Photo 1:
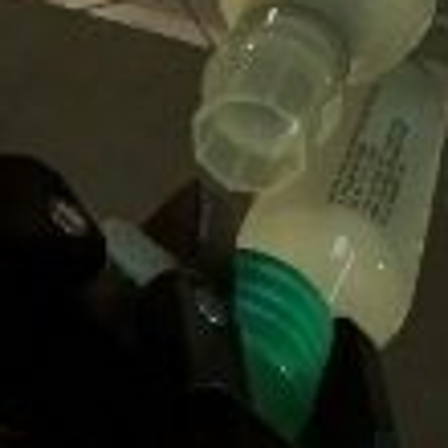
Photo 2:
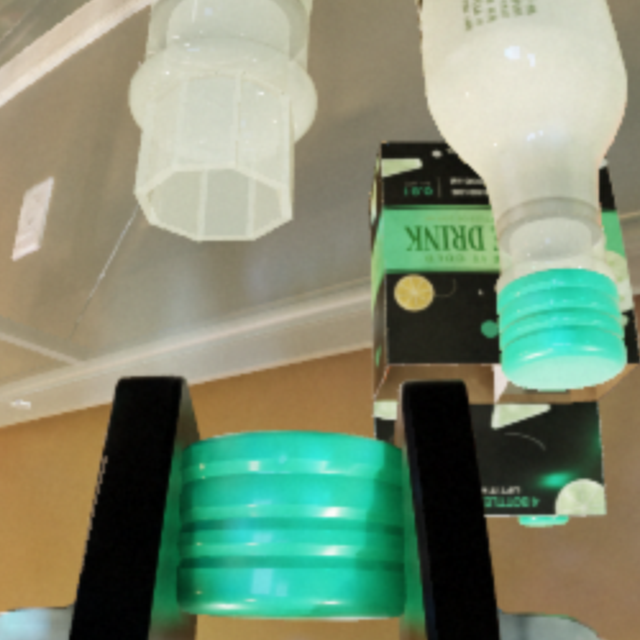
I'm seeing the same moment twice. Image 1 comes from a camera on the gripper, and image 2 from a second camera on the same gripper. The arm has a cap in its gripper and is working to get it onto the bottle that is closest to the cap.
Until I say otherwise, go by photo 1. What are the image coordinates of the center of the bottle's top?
(249, 145)

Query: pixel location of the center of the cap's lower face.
(246, 314)

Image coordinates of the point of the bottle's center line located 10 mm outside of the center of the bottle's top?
(233, 179)

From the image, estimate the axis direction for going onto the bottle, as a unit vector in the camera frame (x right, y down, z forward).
[0.26, -0.62, 0.74]

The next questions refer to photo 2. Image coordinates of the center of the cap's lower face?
(295, 455)

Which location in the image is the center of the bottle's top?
(214, 205)

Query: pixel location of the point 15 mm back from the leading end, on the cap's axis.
(292, 592)

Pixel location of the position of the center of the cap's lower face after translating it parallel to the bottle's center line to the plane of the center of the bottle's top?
(300, 203)

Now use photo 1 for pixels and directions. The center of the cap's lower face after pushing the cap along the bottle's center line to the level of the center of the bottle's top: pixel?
(293, 189)

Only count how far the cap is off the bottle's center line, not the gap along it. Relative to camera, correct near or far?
Near

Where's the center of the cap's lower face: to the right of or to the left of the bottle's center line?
right

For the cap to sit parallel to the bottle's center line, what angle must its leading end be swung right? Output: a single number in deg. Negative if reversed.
0.0

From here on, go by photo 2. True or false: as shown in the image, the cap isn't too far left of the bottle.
True
